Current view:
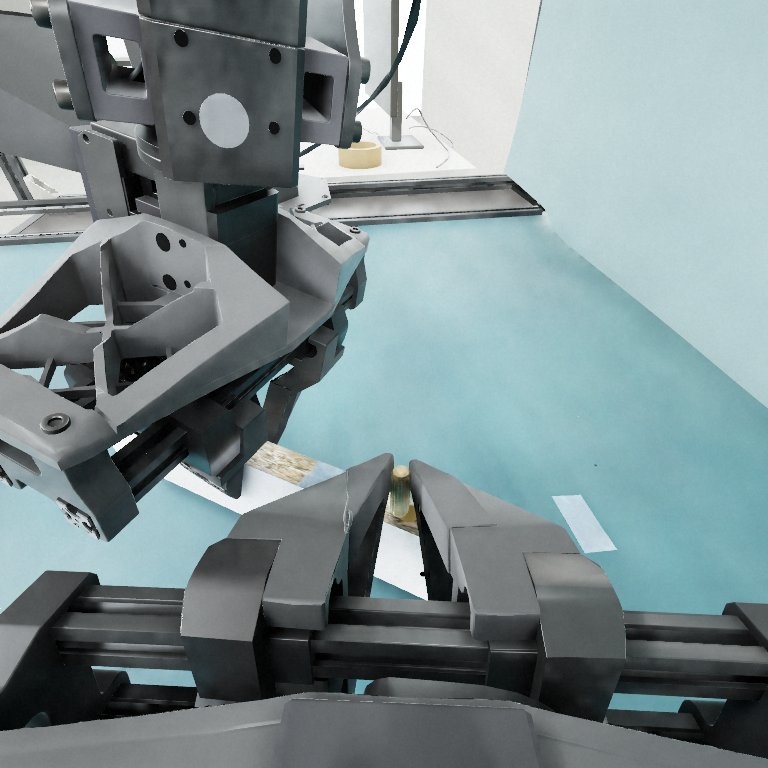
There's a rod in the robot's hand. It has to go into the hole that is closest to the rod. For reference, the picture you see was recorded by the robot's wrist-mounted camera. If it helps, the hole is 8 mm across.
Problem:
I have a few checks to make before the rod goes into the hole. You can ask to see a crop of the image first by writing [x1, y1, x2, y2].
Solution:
[350, 450, 450, 550]
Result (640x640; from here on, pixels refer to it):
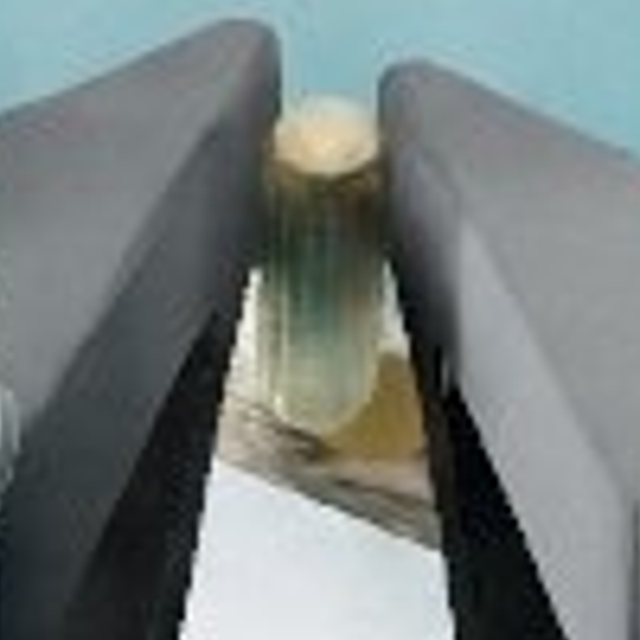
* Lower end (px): (315, 392)
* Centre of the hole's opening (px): (374, 406)
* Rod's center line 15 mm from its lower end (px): (322, 241)
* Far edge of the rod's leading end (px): (318, 345)
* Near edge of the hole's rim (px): (371, 463)
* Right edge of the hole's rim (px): (438, 411)
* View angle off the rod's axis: 36°
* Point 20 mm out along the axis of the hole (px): (387, 217)
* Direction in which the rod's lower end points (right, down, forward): [-0.01, 0.79, 0.61]
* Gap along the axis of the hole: 1.2 mm
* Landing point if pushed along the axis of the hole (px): (315, 403)

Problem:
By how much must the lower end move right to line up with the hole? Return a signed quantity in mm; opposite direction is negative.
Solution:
3.8

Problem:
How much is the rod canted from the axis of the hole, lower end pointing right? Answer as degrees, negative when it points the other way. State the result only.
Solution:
0
